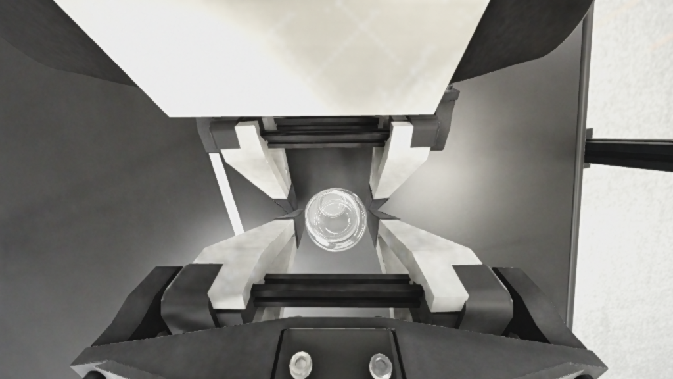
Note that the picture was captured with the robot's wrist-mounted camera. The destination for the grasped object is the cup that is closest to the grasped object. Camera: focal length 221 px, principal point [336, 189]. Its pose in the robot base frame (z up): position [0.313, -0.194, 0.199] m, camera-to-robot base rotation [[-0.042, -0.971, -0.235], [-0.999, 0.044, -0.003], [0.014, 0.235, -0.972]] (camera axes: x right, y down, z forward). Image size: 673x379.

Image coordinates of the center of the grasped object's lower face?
[336, 219]
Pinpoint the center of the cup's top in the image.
[332, 217]
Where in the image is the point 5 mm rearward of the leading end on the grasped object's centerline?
[336, 220]
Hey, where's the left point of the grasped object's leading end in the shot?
[304, 219]
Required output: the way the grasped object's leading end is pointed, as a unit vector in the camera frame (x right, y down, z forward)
[0.00, -0.01, 1.00]
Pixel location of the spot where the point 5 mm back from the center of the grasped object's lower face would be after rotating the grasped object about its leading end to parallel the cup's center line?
[336, 222]
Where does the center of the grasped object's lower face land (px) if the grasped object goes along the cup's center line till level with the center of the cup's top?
[336, 217]
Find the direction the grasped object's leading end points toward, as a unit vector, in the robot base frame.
[-0.23, 0.00, -0.97]
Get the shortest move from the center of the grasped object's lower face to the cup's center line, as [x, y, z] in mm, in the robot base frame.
[0.1, 3.0, 0.0]
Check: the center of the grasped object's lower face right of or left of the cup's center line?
right
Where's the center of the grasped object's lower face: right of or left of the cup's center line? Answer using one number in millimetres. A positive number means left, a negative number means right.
-3.0
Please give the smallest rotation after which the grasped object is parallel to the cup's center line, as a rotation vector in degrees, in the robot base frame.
[0, -13, 0]
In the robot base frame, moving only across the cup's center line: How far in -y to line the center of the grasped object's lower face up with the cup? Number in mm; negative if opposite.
-3.0
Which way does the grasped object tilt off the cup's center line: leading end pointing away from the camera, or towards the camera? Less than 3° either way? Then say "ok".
away
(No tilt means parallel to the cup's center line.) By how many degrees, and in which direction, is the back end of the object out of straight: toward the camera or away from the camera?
13°, toward the camera
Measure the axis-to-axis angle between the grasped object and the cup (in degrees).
13°
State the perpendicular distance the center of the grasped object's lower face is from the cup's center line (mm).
3.0 mm
